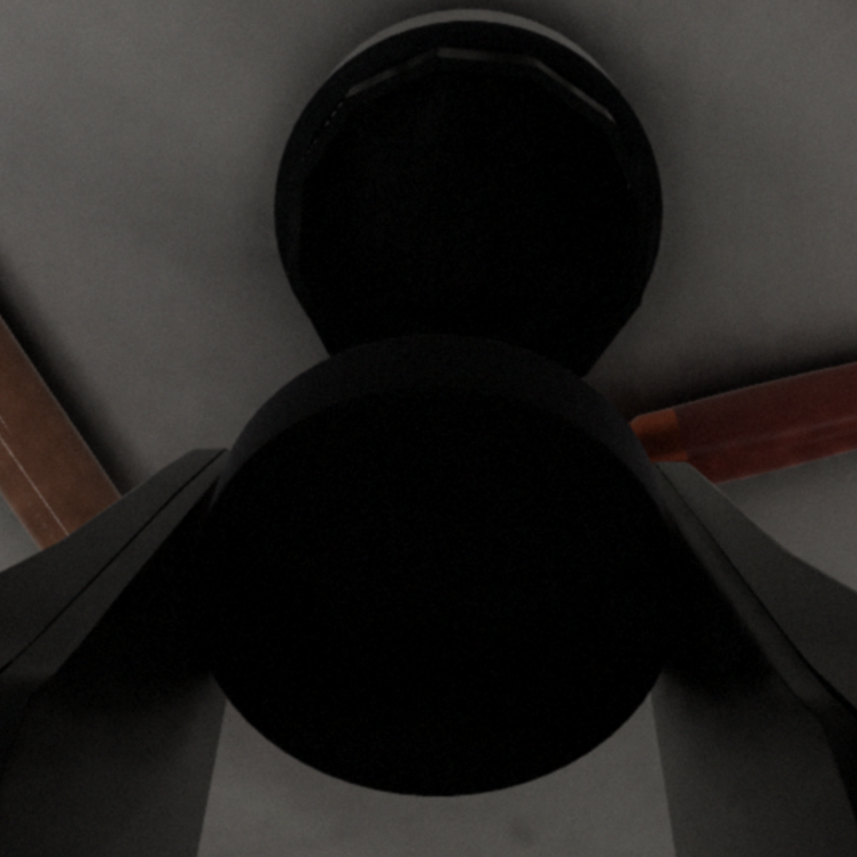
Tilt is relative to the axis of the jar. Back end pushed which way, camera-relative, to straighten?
Toward the camera.

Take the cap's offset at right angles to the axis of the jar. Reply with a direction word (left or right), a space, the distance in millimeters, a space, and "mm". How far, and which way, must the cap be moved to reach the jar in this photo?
right 2 mm

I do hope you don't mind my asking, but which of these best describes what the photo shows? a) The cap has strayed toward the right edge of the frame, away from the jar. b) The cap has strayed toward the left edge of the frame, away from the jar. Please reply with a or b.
b

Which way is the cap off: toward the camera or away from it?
Away from the camera, 28 mm.
